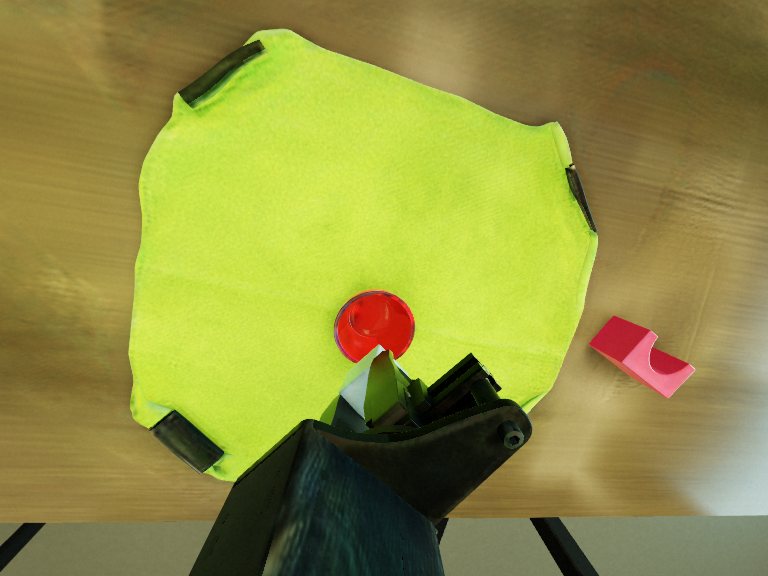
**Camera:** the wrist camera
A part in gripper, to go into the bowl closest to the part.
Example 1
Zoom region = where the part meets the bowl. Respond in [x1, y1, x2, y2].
[270, 250, 460, 440]
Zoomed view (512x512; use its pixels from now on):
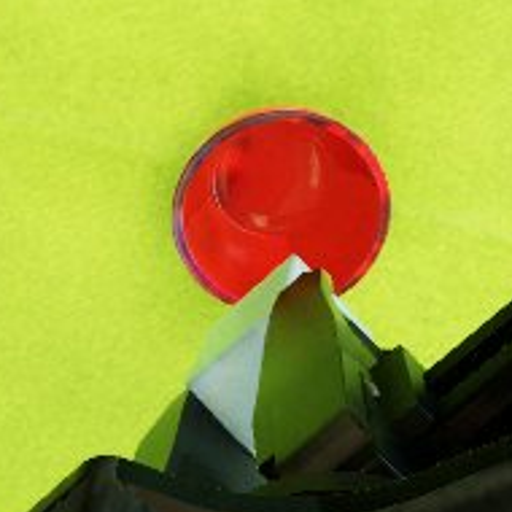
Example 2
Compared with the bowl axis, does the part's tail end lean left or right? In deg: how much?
10° left
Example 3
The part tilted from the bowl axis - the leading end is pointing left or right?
Right
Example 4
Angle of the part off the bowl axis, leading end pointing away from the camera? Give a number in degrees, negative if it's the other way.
+9
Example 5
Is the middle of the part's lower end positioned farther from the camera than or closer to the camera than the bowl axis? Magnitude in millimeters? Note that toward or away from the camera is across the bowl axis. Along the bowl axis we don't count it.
17.2 mm farther
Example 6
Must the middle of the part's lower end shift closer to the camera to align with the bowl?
Yes
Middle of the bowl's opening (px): [283, 217]
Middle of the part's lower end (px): [290, 331]
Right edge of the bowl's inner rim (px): [380, 193]
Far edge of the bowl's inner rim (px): [303, 303]
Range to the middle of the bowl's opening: 17.0 cm
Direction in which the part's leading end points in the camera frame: [0.06, -0.15, 0.99]
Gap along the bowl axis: 15.9 mm
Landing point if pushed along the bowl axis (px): [282, 291]
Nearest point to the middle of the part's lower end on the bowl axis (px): [292, 250]
